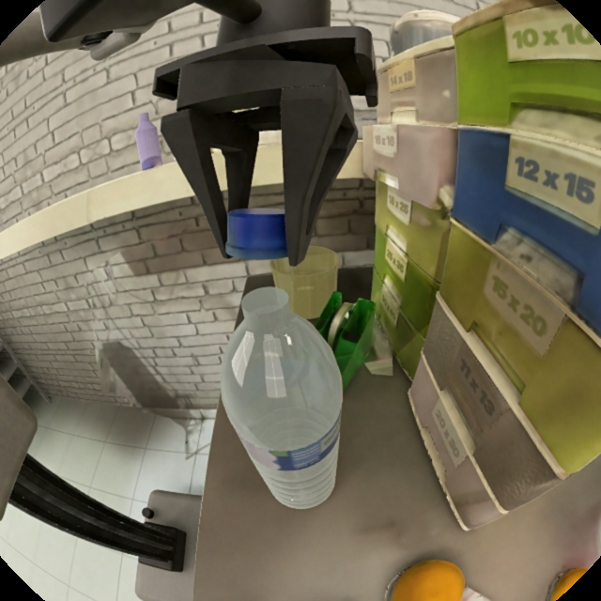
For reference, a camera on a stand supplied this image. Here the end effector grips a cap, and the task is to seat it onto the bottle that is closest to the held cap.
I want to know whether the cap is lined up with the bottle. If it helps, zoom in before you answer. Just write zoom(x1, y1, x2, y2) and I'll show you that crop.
zoom(160, 140, 350, 330)
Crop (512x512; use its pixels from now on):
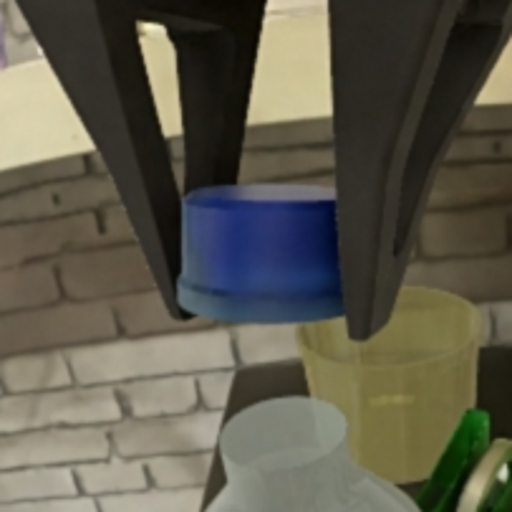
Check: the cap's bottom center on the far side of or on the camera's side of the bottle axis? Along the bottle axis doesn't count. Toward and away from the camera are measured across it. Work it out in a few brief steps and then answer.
Bottom at (272, 297), bottle at (282, 430)
Gap along the axis ≈ 26.5 mm
Pushed straight on, it lands at (290, 415)
Its miss has a component of 13.1 px away from the camera
Scale that way ≈ 2.65 px/mm
Offset = 13.1 / 2.65 = 4.9 mm
Final answer: far side
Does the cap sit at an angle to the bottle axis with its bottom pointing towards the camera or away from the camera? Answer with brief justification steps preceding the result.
If it were straight, the cap would be seen about 67° from end-on
It's seen about 76° from end-on
Its top leans 76 - 67 = 9° away from the camera, so its bottom points towards the camera
Final answer: towards
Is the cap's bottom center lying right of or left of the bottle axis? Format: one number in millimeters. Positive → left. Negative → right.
-2.2
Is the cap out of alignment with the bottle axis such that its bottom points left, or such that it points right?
left
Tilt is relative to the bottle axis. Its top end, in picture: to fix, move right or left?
left
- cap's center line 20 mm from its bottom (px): (274, 191)
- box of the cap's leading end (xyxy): [178, 277, 366, 323]
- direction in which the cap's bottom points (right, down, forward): [-0.06, 0.91, 0.41]
